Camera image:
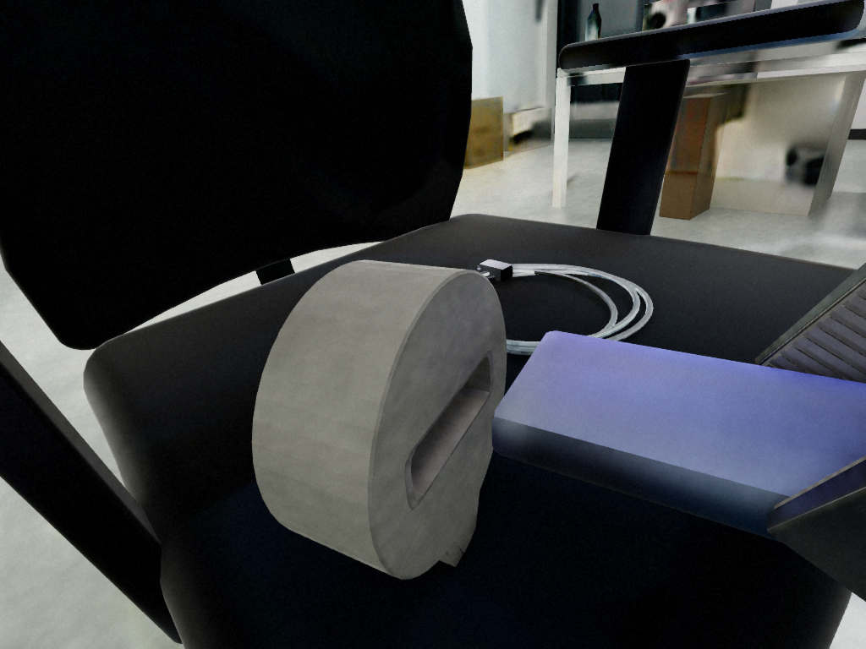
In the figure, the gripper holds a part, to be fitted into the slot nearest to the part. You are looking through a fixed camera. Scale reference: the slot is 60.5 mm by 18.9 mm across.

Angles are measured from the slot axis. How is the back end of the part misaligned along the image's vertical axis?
Tilted down
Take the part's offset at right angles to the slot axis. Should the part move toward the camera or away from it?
toward
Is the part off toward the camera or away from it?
away
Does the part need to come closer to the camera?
Yes.
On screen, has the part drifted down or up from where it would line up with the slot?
Up
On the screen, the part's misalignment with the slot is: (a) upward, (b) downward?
(a) upward
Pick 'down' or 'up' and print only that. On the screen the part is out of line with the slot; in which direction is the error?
up
